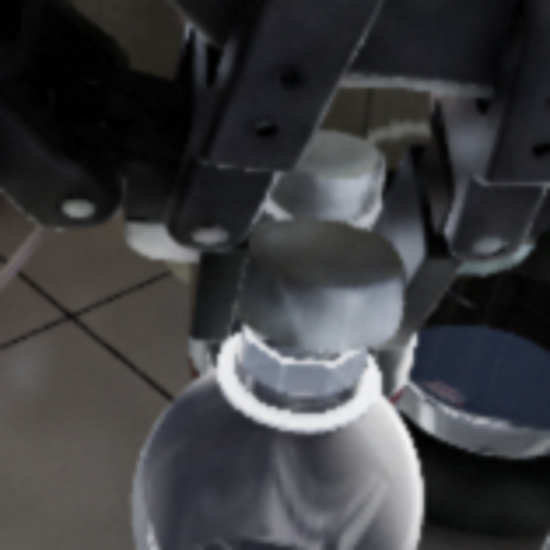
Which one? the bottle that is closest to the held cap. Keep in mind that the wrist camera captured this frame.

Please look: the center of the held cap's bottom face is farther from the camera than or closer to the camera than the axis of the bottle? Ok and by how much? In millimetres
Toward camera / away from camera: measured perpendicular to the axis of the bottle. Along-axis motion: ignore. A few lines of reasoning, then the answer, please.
Leading end at (314, 308), bottle at (306, 325)
Gap along the axis ≈ 8.0 mm
Pushed straight on, it lands at (309, 345)
Its miss has a component of 19.2 px closer to the camera
Scale that way ≈ 3.32 px/mm
Offset = 19.2 / 3.32 = 5.8 mm
Answer: Closer, 5.8 mm
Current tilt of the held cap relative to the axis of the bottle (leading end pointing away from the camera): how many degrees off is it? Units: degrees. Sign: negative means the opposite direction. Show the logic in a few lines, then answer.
If it were straight, the held cap would be seen about 55° from end-on
It's seen about 62° from end-on
Its tail end leans 62 - 55 = 7° farther from the camera, so its leading end points closer to the camera
Answer: -7
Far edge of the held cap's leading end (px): (320, 272)
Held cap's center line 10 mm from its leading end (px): (322, 256)
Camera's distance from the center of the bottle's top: 16.4 cm
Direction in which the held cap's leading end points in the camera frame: [-0.04, 0.88, 0.46]
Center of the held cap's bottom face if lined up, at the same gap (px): (311, 289)
